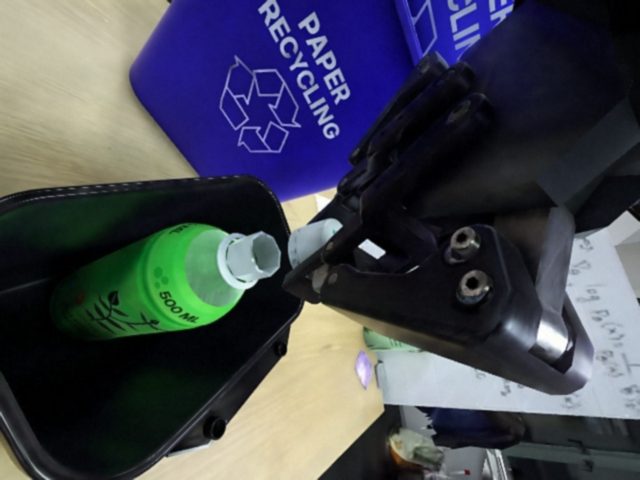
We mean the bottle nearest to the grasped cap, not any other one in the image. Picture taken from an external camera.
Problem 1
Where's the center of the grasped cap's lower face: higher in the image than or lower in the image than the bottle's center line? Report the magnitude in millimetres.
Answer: 6.5 mm lower
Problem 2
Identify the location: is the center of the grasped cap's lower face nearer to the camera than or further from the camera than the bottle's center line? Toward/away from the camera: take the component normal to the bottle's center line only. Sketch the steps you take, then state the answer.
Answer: Leading end at [305, 255], bottle at [266, 253]
Gap along the axis ≈ 18.1 mm
Pushed straight on, it lands at [279, 262]
Its miss has a component of 10.5 px further from the camera
Scale that way ≈ 1.19 px/mm
Offset = 10.5 / 1.19 = 8.8 mm
Answer: Further
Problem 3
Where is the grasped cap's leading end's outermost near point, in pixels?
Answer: [289, 260]
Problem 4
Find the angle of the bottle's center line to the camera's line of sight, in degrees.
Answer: 49
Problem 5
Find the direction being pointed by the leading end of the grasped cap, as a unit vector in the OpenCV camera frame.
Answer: [-0.83, 0.24, 0.51]
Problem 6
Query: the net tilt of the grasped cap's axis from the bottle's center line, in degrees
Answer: 1
